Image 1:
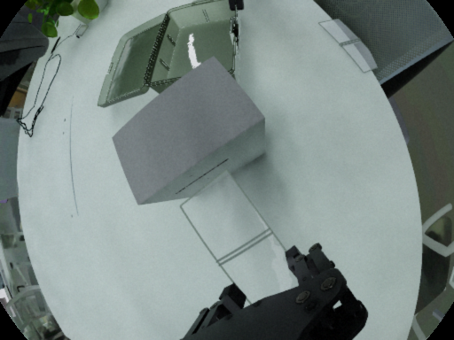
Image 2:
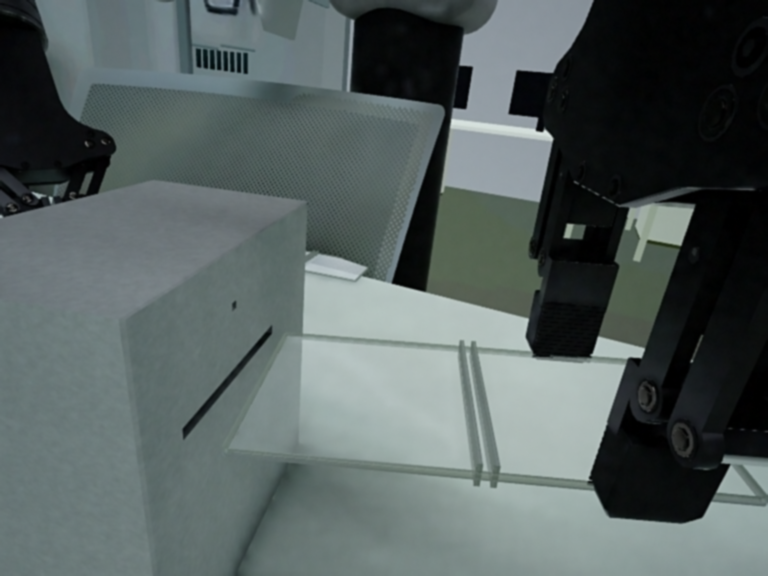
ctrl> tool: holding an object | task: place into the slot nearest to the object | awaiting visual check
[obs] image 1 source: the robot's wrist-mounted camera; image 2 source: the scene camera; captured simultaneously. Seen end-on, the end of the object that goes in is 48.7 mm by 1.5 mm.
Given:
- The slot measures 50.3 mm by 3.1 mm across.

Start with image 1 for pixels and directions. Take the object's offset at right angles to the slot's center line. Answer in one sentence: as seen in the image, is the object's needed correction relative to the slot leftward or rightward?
Its needed correction is rightward.
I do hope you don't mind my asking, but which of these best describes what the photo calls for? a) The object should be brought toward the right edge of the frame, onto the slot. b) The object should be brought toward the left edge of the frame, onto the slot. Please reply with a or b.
a
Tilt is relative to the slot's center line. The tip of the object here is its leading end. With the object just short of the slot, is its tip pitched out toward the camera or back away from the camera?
Back away from the camera
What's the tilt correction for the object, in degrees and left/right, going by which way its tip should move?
3° right
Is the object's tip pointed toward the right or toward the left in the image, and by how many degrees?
Toward the left, 3°
